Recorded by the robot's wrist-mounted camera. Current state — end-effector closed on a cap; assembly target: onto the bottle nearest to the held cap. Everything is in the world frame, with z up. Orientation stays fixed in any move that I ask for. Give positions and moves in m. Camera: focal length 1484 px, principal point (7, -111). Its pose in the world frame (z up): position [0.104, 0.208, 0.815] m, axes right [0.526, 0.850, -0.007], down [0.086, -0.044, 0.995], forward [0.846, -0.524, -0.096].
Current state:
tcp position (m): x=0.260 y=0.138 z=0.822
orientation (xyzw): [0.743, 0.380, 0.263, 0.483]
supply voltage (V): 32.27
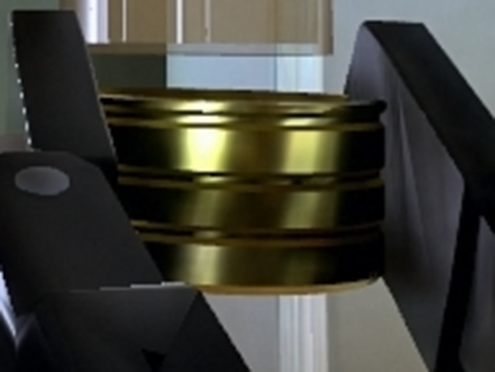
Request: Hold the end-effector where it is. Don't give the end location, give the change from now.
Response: x=0.000 y=0.000 z=0.000
